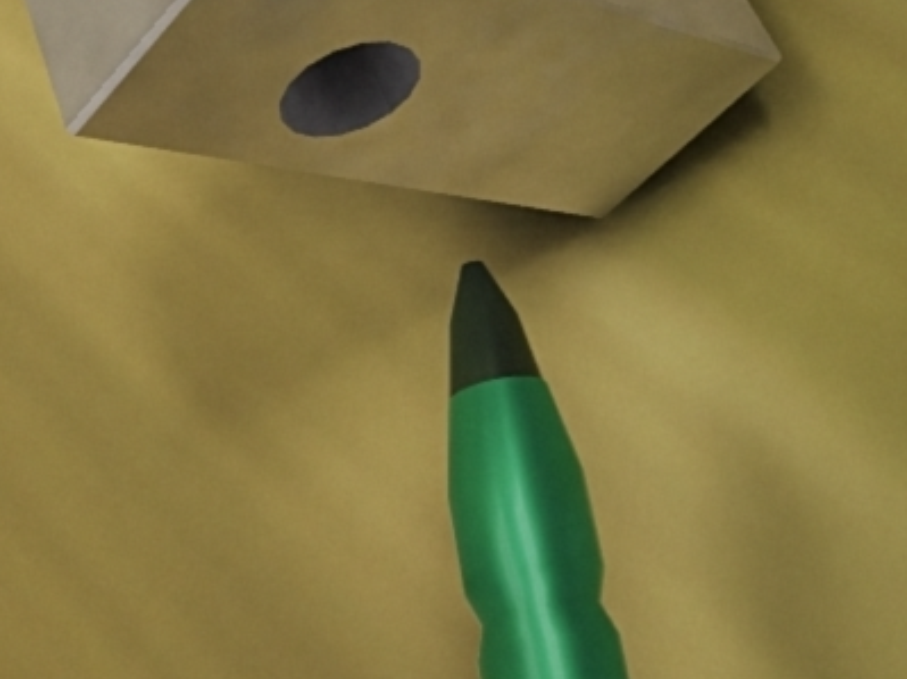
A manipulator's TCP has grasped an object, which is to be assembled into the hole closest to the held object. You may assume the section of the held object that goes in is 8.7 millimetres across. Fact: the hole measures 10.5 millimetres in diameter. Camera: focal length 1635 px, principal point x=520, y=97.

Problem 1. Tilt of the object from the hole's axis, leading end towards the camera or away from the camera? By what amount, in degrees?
towards, 4 deg
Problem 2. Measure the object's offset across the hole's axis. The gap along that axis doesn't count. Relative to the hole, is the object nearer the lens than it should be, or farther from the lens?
Farther
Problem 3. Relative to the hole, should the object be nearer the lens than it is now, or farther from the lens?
Nearer
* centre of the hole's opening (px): x=350, y=90
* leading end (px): x=472, y=265
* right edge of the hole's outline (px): x=419, y=60
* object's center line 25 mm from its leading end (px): x=548, y=650
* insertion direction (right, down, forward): [-0.39, -0.77, 0.51]
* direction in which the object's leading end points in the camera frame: [-0.20, -0.87, 0.45]
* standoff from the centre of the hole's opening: 15.3 mm
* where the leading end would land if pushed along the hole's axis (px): x=391, y=88
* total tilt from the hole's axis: 13 deg
